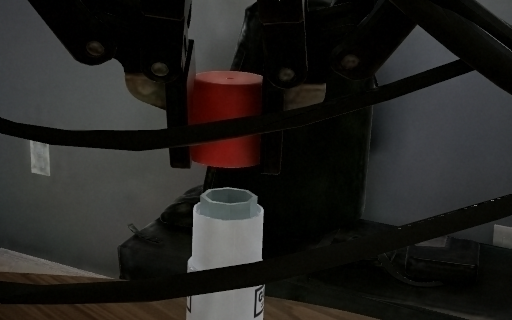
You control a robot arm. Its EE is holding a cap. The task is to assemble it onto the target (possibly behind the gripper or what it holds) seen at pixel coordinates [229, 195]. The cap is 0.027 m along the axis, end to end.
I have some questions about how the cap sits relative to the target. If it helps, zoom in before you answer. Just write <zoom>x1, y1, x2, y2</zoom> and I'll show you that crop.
<zoom>110, 30, 330, 250</zoom>
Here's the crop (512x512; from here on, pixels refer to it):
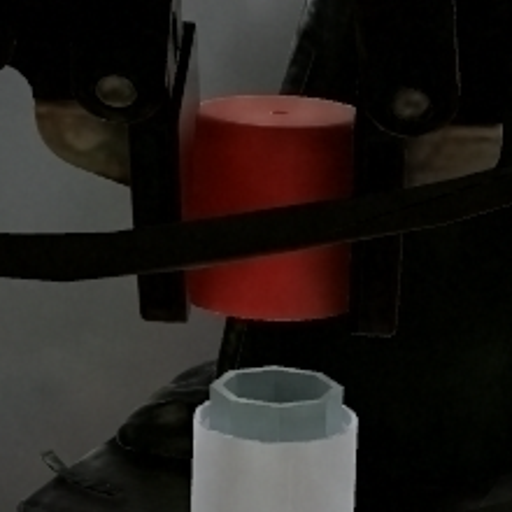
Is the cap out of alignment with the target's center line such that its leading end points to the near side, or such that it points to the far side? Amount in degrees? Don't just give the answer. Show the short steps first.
If it were straight, the cap would be seen about 74° from end-on
It's seen about 74° from end-on
Its top leans 74 - 74 = 0°
Answer: 0°
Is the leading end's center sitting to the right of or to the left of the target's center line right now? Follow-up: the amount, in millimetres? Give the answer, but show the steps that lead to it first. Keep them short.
Leading end at [273, 294], target at [277, 386]
Gap along the axis ≈ 12.9 mm
Pushed straight on, it lands at [270, 380]
Its miss has a component of 7.1 px left
Scale that way ≈ 6.98 px/mm
Offset = 7.1 / 6.98 = 1.0 mm
Answer: 1.0 mm left
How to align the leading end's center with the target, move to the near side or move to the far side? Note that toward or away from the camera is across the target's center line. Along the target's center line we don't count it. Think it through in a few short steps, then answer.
Leading end at [273, 294], target at [277, 386]
Gap along the axis ≈ 12.9 mm
Pushed straight on, it lands at [270, 380]
Its miss has a component of 5.3 px to the far side
Scale that way ≈ 2.14 px/mm
Offset = 5.3 / 2.14 = 2.5 mm
Answer: Near side
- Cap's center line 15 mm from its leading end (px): [276, 191]
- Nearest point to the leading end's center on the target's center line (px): [280, 299]
